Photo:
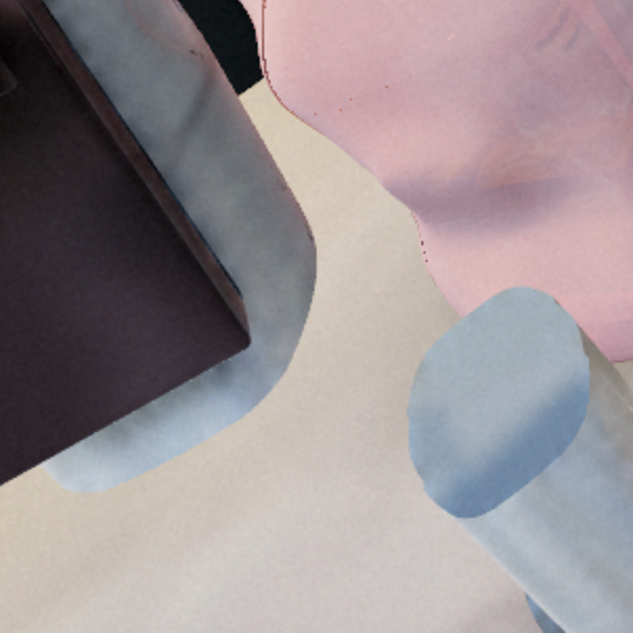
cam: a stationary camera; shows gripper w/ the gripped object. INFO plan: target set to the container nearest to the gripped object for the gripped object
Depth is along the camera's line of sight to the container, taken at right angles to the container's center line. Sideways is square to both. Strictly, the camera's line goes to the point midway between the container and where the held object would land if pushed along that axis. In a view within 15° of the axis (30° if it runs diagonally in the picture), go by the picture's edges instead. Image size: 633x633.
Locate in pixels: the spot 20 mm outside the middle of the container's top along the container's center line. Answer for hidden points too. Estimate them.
[384, 271]
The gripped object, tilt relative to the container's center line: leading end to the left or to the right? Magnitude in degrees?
Left, 10°
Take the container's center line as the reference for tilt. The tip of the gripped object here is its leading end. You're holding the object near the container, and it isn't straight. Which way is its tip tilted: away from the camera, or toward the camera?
away
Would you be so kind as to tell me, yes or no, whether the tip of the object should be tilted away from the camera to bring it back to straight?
No
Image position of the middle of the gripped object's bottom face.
[174, 312]
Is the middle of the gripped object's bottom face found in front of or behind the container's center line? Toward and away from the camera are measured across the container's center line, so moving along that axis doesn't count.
In front
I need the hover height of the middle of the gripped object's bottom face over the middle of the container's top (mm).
35.6 mm
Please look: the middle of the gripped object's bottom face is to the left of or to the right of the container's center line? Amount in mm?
Left, 17.6 mm
